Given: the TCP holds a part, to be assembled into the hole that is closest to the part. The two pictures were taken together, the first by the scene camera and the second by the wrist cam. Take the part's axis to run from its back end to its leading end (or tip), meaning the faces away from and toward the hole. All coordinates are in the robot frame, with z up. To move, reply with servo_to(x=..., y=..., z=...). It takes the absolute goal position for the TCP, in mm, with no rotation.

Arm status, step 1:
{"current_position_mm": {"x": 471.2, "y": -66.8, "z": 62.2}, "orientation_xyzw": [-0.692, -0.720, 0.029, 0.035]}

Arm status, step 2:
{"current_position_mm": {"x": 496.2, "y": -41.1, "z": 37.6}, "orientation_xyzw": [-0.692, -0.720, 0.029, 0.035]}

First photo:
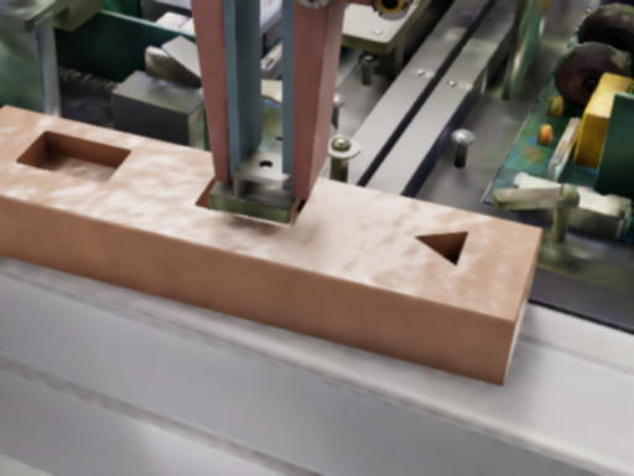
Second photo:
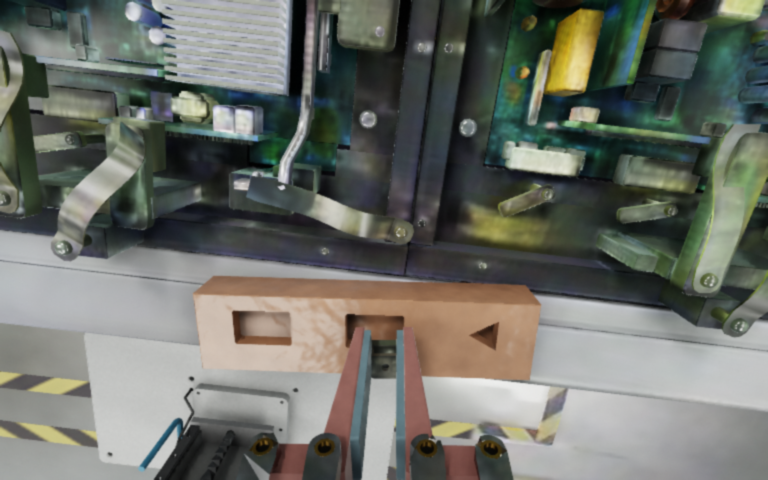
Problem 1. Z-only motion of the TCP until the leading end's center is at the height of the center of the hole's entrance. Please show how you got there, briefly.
Now at {"x": 496.2, "y": -41.1, "z": 37.6}
Move by {"x": 0.0, "y": 0.0, "z": -4.6}
x: 496.2 + 0.0 = 496.2
y: -41.1 + 0.0 = -41.1
z: 37.6 - 4.6 = 33.0
=> servo_to(x=496.2, y=-41.1, z=33.0)
